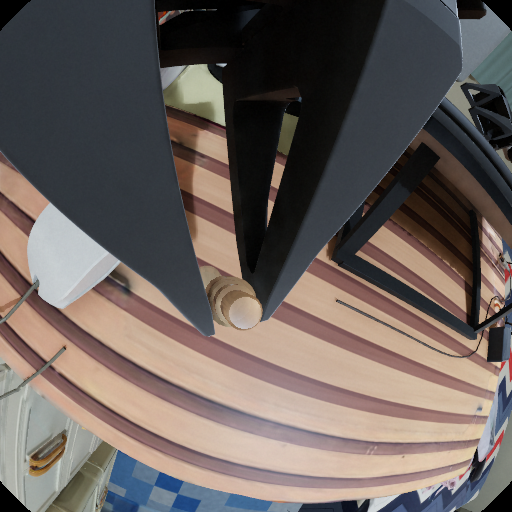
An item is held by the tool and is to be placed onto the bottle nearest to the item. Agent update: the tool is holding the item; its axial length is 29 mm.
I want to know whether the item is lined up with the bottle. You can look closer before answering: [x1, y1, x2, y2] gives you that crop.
[170, 220, 300, 350]
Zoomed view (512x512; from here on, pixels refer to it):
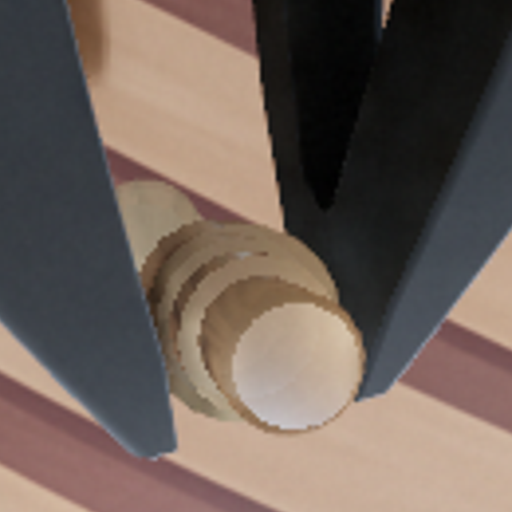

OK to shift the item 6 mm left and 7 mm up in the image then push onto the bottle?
No. Swing the item's top 4° left and 13° up in the image, pivoting on its lower end. Then make that move, and guide it straight on.

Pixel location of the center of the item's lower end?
(217, 303)

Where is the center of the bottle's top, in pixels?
(145, 235)

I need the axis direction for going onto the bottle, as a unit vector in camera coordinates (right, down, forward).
[-0.21, 0.28, 0.94]

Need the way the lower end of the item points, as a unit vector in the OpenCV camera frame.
[-0.27, 0.05, 0.96]

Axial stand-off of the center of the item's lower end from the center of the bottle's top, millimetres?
Unclear from nearly end-on: roughly 2 to 13 mm. A side view would settle it.

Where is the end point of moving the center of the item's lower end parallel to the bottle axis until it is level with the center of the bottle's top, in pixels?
(210, 312)

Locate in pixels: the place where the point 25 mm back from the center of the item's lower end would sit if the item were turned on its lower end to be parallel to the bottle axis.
(254, 255)
